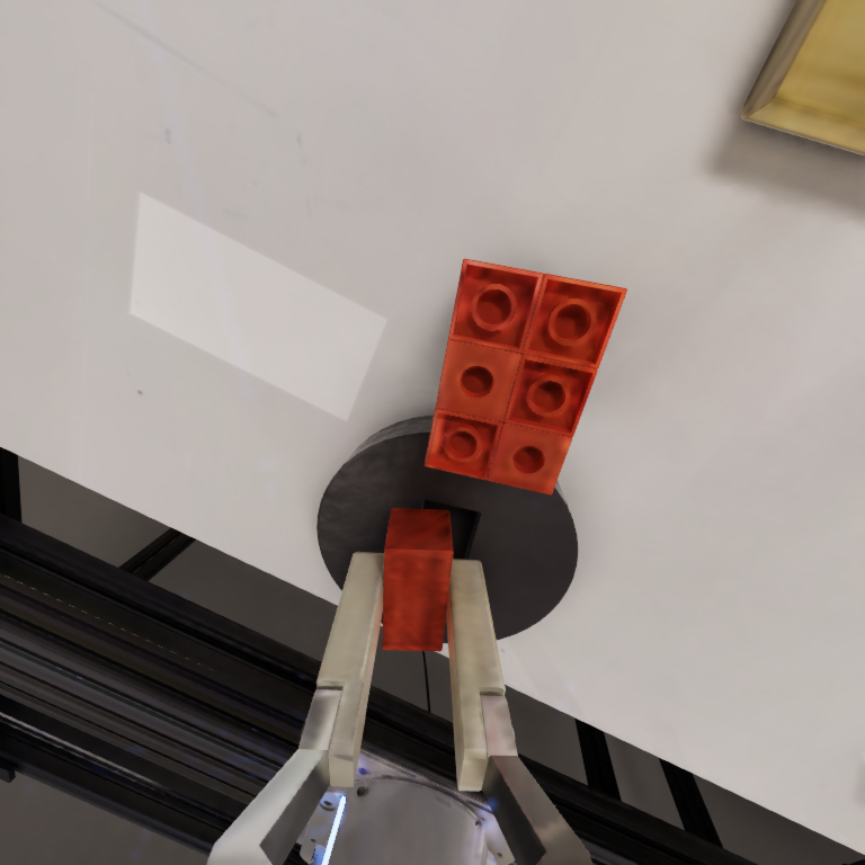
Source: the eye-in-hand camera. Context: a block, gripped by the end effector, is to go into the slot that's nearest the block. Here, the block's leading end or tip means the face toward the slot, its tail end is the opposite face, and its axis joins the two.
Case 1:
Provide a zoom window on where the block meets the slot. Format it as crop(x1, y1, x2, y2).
crop(340, 430, 530, 620)
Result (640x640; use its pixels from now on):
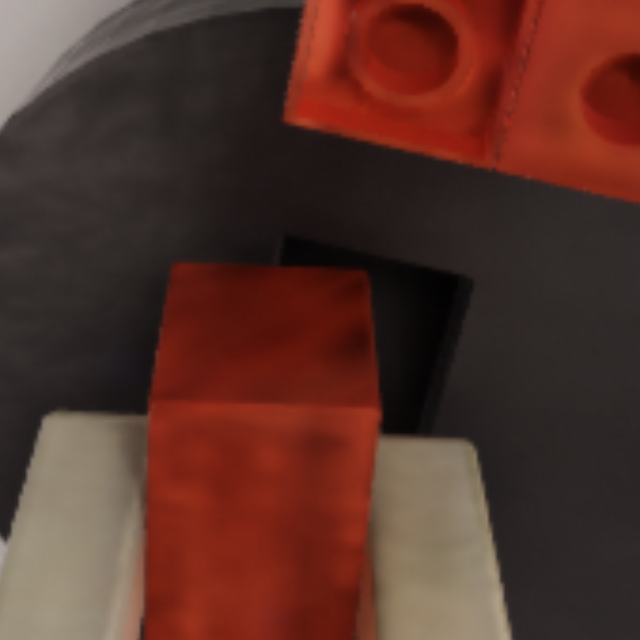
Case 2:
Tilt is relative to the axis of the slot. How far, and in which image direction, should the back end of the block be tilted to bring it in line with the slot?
9° to the left
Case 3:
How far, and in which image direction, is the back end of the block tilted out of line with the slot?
9° to the right
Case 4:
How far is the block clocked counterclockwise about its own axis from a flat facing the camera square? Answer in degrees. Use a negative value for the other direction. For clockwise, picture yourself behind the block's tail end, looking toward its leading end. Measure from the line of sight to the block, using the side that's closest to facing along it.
-1
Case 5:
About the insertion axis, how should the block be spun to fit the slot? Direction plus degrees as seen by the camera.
CW 6°
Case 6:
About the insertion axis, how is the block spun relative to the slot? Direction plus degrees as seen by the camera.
CCW 6°
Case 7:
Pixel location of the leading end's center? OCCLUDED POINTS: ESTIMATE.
(259,429)
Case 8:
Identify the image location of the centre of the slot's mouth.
(338,416)
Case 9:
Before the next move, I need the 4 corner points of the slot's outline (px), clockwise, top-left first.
(279,232), (475,278), (389,579), (218,535)
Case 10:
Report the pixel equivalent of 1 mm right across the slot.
6.4
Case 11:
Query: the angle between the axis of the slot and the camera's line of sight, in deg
42°
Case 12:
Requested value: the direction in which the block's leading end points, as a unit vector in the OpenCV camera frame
[-0.01, -0.38, 0.92]
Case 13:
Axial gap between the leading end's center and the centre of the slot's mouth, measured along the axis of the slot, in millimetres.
6 mm
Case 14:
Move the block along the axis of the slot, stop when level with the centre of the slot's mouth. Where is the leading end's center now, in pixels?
(266,403)
